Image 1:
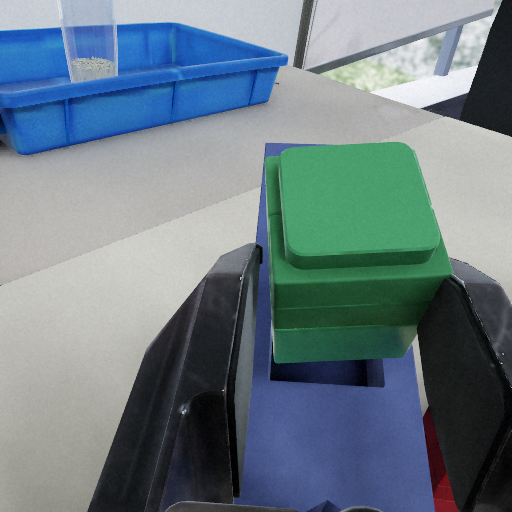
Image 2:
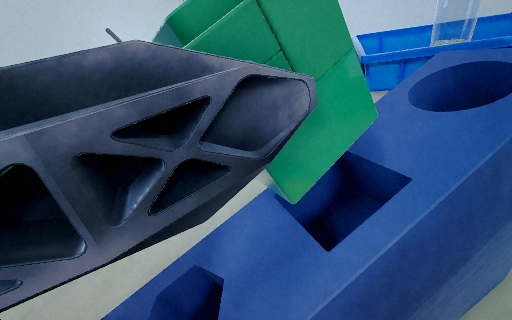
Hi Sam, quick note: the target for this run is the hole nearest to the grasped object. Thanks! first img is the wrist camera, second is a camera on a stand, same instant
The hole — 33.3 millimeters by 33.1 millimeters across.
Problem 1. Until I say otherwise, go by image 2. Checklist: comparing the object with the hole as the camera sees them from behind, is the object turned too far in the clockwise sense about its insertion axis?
No
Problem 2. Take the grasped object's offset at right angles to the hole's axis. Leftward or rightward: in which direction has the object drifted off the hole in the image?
Leftward
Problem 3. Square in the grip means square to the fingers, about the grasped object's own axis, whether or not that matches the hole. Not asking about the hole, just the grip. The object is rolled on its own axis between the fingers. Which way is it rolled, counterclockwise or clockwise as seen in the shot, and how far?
Counterclockwise, 6°
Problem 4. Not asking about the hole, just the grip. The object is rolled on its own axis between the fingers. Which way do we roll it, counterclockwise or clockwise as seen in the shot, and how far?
Clockwise, 6°
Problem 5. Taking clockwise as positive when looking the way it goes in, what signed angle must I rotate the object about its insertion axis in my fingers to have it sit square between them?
6°
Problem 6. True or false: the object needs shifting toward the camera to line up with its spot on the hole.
False
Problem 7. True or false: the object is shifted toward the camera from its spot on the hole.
True
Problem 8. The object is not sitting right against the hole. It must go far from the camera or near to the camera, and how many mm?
Far from the camera, by 1 mm.
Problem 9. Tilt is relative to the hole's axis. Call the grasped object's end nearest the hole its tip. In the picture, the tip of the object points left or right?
right
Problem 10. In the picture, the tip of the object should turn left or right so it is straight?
left
